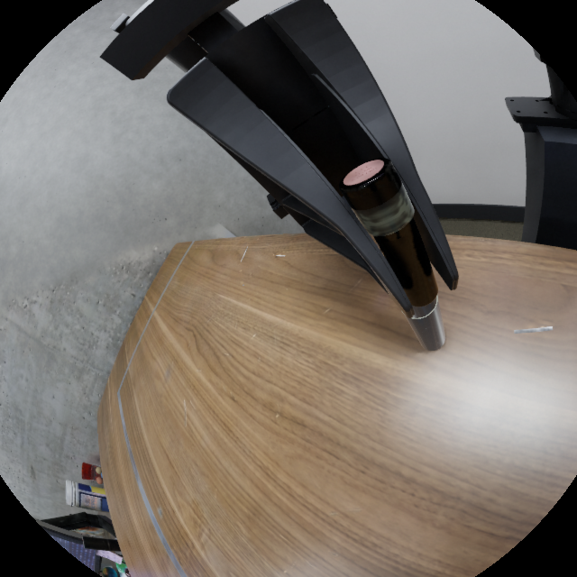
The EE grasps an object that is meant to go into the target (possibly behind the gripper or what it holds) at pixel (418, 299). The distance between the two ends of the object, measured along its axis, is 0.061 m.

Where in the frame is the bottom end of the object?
(421, 292)
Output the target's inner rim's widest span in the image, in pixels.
38
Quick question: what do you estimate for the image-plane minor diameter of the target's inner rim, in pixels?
33
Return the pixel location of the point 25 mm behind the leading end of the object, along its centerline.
(405, 252)
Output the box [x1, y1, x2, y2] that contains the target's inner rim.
[400, 282, 436, 317]
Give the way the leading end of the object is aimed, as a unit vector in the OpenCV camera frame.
[0.61, 0.61, 0.51]
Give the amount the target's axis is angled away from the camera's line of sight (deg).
28.8
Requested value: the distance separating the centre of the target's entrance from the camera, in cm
11.4 cm
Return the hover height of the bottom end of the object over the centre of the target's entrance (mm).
3.8
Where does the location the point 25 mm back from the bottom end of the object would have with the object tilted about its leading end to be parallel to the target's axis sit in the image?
(408, 260)
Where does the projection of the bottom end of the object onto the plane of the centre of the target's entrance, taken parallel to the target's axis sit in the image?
(423, 296)
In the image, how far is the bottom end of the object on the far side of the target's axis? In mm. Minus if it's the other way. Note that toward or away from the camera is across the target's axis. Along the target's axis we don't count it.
0.6
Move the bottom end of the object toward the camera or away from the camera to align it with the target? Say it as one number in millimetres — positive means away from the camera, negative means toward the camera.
-0.6
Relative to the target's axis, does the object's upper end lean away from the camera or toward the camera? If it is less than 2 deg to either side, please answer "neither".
away
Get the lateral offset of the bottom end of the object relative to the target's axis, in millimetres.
2.8
